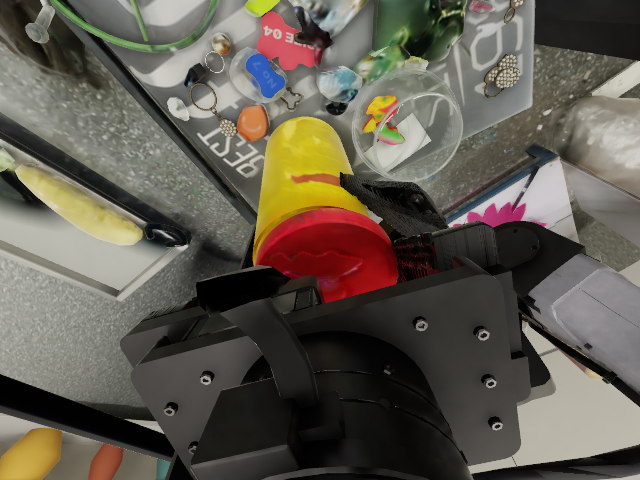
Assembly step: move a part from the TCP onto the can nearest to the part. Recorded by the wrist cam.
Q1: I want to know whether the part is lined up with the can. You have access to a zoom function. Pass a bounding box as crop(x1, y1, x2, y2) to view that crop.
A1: crop(210, 120, 470, 380)
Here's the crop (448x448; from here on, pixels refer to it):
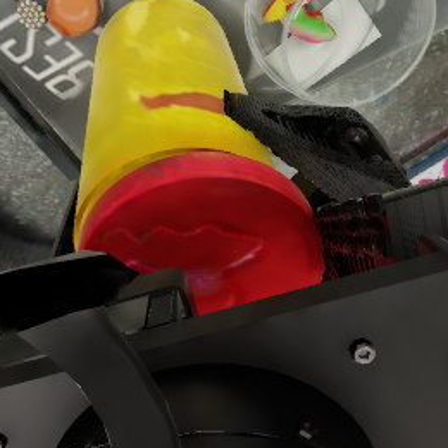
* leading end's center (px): (199, 256)
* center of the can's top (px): (184, 239)
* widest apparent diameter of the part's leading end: 239 px
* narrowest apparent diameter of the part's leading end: 181 px
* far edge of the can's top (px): (195, 305)
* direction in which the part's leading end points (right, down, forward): [-0.09, -0.57, 0.81]
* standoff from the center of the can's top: 9 mm
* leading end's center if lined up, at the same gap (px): (187, 255)
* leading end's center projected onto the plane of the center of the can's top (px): (196, 240)

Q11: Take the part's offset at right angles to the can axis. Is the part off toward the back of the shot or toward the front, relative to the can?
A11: Toward the back

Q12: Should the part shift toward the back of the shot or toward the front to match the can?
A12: Toward the front

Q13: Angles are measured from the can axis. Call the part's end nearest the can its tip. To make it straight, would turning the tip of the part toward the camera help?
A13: Yes

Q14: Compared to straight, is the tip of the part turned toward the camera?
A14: No

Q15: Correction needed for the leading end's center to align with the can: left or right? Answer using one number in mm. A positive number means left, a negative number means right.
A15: +4

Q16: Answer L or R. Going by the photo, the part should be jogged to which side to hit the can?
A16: L
